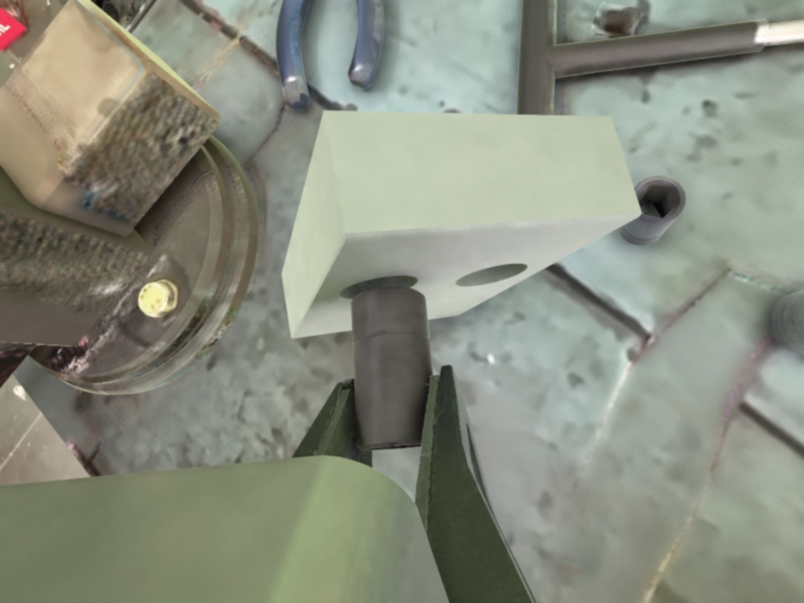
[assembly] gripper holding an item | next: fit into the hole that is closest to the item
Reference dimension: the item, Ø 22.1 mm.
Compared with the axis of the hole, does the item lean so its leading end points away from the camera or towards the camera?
Away

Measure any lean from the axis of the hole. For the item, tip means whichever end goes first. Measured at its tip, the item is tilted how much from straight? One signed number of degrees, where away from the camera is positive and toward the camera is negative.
+8°

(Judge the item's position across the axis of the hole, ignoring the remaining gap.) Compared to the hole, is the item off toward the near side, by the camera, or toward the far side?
Toward the near side, 2.3 mm.

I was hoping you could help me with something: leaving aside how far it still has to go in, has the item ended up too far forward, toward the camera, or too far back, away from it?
forward

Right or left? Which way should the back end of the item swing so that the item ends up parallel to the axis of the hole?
Right

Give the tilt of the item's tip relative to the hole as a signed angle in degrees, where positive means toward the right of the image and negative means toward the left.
+7°

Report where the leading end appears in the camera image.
(388, 298)

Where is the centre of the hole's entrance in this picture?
(379, 288)

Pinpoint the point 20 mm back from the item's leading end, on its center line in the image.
(392, 365)

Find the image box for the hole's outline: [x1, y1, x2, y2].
[339, 275, 418, 299]

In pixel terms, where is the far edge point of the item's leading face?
(389, 310)

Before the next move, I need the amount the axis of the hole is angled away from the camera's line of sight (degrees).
76

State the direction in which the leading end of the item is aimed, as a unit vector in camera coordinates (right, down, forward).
[-0.08, -0.94, 0.33]

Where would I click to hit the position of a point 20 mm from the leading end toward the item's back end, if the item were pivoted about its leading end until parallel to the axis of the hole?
(401, 365)
